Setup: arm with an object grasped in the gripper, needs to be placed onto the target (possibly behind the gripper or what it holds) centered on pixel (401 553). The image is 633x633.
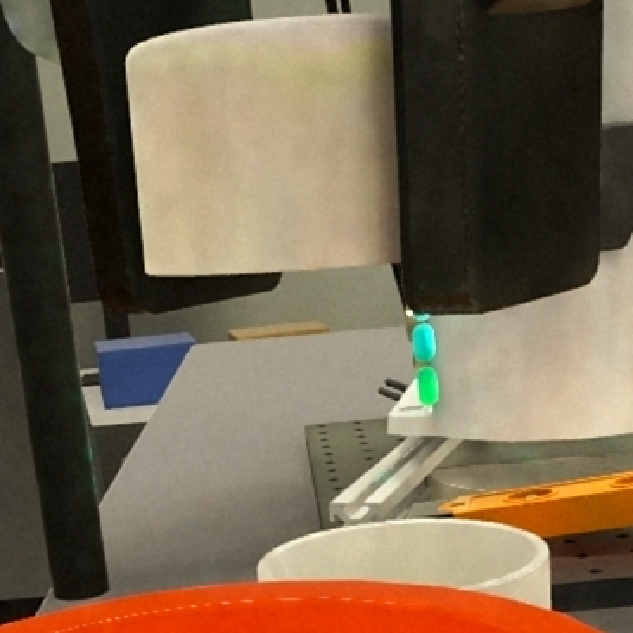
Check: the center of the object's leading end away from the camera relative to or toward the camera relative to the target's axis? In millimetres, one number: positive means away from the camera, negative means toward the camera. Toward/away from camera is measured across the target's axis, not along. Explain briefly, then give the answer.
Leading end at (317, 262), target at (401, 553)
Gap along the axis ≈ 29.2 mm
Pushed straight on, it lands at (339, 555)
Its miss has a component of 2.6 px away from the camera
Scale that way ≈ 2.69 px/mm
Offset = 2.6 / 2.69 = 1.0 mm
So: 1.0

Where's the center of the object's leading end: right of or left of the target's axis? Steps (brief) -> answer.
Leading end at (317, 262), target at (401, 553)
Gap along the axis ≈ 29.2 mm
Pushed straight on, it lands at (339, 555)
Its miss has a component of 61.9 px left
Scale that way ≈ 9.76 px/mm
Offset = 61.9 / 9.76 = 6.3 mm
So: left

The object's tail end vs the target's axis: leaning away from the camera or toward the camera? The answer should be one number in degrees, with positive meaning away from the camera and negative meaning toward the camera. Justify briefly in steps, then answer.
If it were straight, the object would be seen about 86° from end-on
It's seen about 88° from end-on
Its tail end leans 88 - 86 = 2° away from the camera, so its leading end points toward the camera
So: 2

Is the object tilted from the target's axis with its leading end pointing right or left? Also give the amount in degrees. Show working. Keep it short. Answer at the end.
Leading end at (317, 262)
20 mm back along its center line: (302, 35)
If it were straight, that would be at (299, 35)
The difference has a component of 2.7 px right
At about 10.99 px/mm, that's 2.7 / 10.99 = 0.2 mm
Its tail end leans asin(0.2 / 20) = 1° that way, so its leading end points left
So: left, 1°
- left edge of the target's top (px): (256, 563)
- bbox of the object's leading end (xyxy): [146, 248, 489, 278]
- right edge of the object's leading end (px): (489, 250)
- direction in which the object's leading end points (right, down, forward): [0.07, 0.95, 0.31]
